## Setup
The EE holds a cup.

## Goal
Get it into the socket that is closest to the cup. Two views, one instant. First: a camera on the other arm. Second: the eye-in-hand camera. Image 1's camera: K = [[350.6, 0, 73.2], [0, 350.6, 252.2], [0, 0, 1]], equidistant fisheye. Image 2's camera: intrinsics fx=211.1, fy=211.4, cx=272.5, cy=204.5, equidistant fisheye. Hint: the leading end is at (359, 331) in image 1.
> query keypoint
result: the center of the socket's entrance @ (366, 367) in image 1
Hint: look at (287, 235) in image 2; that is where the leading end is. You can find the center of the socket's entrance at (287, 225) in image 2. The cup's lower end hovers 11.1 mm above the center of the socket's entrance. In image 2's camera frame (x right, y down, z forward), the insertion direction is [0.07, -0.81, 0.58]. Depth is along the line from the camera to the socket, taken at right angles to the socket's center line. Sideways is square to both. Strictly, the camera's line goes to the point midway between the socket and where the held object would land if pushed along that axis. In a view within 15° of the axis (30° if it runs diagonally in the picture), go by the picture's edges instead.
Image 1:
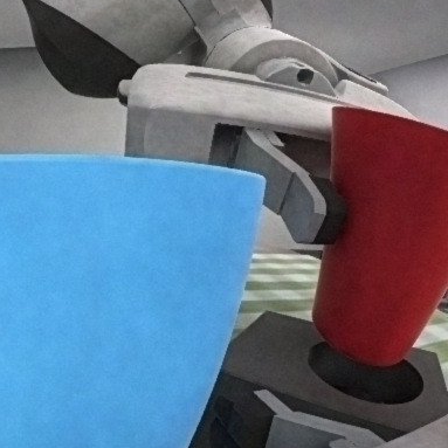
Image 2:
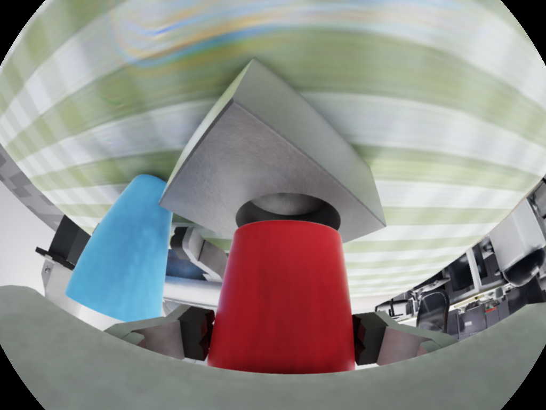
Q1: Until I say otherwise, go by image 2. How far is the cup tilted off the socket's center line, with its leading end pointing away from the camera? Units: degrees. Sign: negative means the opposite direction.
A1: -13
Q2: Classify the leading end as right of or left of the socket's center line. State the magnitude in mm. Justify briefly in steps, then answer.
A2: Leading end at (287, 235), socket at (287, 225)
Gap along the axis ≈ 11.1 mm
Pushed straight in, it lands at (288, 214)
Its miss has a component of 0.0 px right
Scale that way ≈ 2.02 px/mm
Offset = 0.0 / 2.02 = 0.0 mm
Final answer: 0.0 mm
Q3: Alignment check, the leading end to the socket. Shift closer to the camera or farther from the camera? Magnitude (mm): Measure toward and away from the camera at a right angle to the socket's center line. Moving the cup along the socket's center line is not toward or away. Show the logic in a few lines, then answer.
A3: Image 2: leading end at (287, 235), socket at (287, 225)
Image 1: leading end at (359, 331), socket at (366, 367)
Let g be the gap along the axis, d the offset away from image 2's camera, and s the offset to the right in image 2
s ≈ 0.0 mm
In image 2 it looks 4.3 mm out along the axis: 0.87 g + 0.5 d = 4.3
In image 1 it looks 12.9 mm out along the axis: 0.92 g - 0.26 d + 0.3 s = 12.9
Solving: g = 11.0 mm, d = -10.6 mm
Final answer: 10.6 mm farther
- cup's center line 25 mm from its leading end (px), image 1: (381, 277)
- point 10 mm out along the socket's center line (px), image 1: (373, 344)
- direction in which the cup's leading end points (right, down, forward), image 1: [-0.01, 0.91, 0.41]
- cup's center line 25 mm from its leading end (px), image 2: (285, 292)
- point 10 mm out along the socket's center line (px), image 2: (287, 243)
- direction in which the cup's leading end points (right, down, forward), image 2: [0.05, -0.92, 0.38]
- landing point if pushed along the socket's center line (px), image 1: (352, 356)
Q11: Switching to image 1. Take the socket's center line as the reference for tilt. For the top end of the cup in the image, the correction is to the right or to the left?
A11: left
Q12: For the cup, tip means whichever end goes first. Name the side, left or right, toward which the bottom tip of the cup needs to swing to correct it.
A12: right
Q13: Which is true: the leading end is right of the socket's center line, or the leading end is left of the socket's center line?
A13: left
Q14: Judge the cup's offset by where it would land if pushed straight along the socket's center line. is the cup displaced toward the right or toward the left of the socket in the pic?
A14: toward the left
